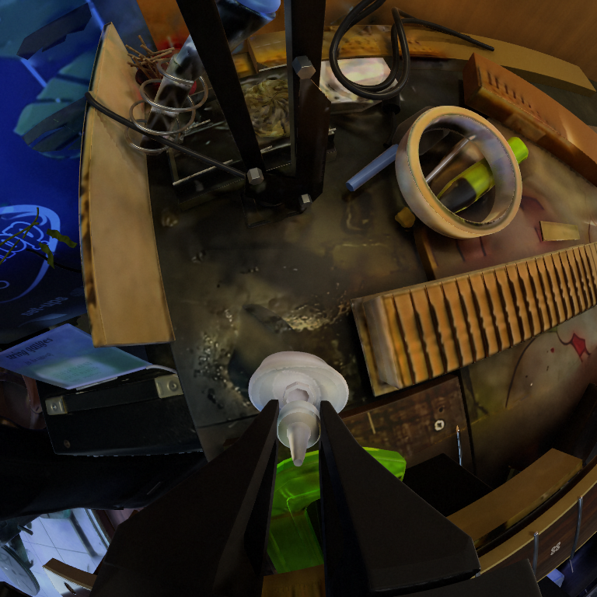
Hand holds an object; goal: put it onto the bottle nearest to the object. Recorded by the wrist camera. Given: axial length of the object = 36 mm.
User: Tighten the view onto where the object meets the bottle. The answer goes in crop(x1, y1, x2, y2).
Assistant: crop(220, 370, 350, 500)
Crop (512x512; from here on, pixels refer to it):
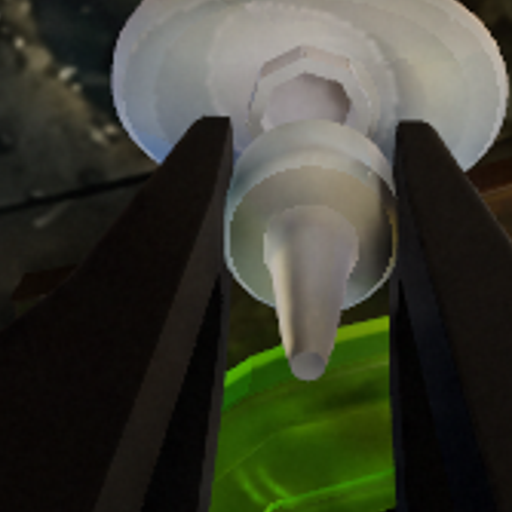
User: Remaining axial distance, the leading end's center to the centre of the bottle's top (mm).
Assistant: Unclear when looking along the axis: probably 0 to 8 mm. A look from the side would help.
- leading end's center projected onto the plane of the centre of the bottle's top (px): [311, 192]
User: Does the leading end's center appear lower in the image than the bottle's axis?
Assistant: yes
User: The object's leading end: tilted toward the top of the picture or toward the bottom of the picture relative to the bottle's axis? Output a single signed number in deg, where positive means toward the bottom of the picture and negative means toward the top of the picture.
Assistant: -3
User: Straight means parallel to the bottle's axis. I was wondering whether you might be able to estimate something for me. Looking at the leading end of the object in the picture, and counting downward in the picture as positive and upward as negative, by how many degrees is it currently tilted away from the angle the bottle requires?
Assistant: -3°
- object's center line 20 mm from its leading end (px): [310, 280]
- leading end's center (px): [312, 198]
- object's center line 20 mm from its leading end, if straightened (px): [318, 268]
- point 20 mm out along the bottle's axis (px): [316, 173]
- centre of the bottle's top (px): [309, 118]
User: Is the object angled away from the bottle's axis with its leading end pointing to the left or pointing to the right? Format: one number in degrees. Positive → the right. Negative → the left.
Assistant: +2
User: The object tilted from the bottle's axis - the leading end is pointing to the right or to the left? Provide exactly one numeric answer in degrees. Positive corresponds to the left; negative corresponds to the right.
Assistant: -2
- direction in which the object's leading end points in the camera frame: [0.01, 0.06, 1.00]
